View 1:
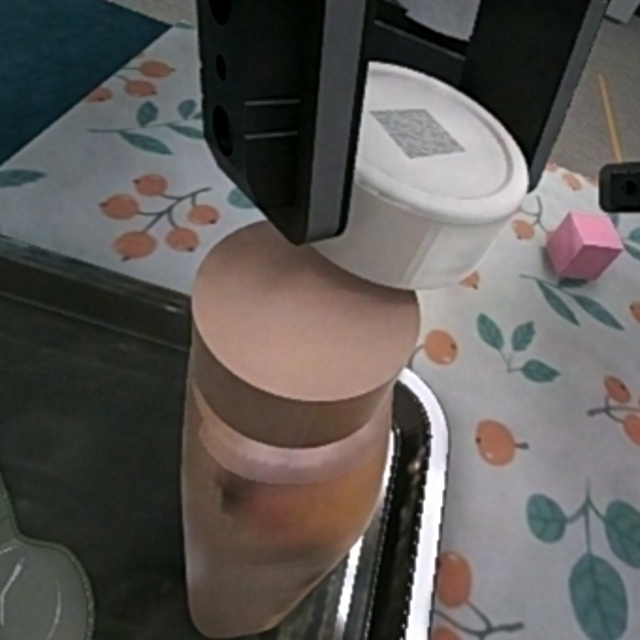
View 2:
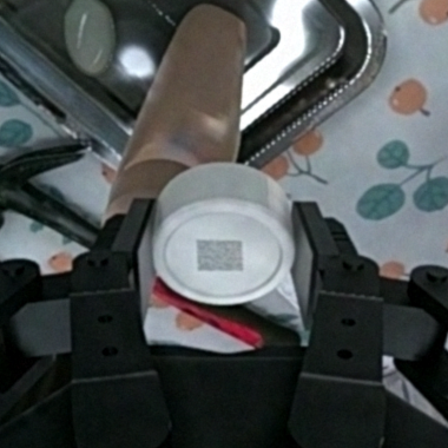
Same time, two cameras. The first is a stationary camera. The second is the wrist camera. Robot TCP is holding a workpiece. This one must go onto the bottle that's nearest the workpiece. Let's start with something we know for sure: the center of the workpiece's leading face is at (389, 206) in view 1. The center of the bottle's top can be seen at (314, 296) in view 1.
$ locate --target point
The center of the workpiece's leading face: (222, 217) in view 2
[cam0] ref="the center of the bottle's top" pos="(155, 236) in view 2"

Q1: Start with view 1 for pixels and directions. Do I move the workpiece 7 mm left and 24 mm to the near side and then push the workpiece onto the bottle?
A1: No. Tilt the workpiece's back end 3° left, pivoting on its leading end. Then make that move, and slide it straight on.
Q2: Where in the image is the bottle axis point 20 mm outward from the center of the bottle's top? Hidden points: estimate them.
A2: (339, 208)
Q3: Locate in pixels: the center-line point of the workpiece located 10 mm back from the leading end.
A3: (407, 165)
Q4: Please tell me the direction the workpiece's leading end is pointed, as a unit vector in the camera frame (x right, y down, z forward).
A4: [-0.37, 0.62, 0.70]
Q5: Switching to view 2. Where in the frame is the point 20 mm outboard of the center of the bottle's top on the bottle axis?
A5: (146, 279)
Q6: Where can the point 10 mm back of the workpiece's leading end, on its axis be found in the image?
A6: (222, 239)
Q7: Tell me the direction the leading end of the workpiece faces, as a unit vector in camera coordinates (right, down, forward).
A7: [-0.04, -0.58, 0.81]
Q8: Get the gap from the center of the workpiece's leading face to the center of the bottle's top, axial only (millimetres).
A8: 4
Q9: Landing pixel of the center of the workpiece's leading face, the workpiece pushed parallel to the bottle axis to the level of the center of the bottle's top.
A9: (223, 210)
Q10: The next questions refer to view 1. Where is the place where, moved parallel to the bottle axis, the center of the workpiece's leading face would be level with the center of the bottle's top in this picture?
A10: (384, 219)
